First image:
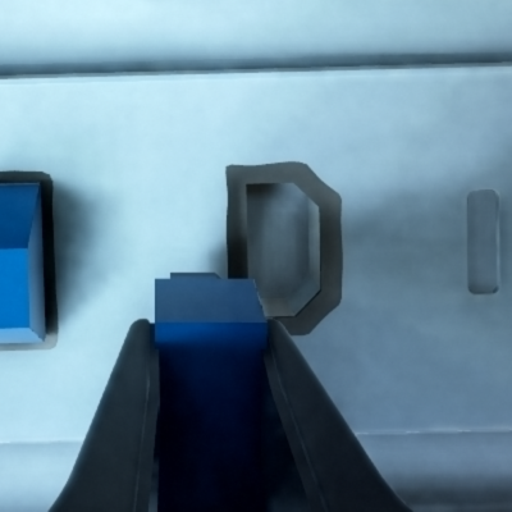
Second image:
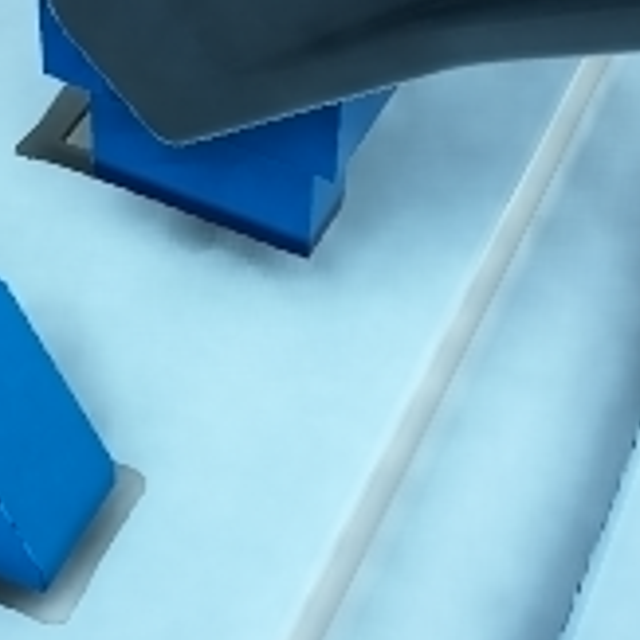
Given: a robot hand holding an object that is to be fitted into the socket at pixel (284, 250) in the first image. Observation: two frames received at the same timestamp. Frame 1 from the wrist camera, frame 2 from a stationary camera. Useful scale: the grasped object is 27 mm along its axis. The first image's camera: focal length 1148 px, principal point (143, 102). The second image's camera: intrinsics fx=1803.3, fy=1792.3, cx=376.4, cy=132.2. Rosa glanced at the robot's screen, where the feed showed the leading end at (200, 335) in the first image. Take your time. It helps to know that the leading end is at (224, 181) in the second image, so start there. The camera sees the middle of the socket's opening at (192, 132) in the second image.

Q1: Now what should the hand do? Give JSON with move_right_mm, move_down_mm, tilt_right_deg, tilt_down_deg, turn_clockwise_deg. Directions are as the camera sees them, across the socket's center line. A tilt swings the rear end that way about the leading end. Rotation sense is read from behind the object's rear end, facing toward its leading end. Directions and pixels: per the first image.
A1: {"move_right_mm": 11.7, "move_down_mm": -9.3, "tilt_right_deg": 1, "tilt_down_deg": -4, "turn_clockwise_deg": 0}
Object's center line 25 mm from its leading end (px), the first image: (209, 412)
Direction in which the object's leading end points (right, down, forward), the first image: [0.01, -0.13, 0.99]
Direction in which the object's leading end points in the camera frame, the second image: [-0.08, 0.71, 0.70]
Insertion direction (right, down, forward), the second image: [-0.02, 0.74, 0.67]
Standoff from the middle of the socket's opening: 8.5 mm
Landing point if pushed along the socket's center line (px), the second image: (229, 265)
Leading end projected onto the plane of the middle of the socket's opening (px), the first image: (197, 318)
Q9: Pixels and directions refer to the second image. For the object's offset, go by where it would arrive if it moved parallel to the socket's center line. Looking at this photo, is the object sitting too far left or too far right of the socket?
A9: It's sitting too far right.
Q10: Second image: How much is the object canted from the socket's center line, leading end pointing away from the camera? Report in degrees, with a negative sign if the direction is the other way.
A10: 2.5
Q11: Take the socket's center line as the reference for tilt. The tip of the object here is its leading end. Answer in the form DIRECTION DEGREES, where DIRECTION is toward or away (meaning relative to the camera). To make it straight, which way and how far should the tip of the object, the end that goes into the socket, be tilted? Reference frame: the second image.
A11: toward 2.5
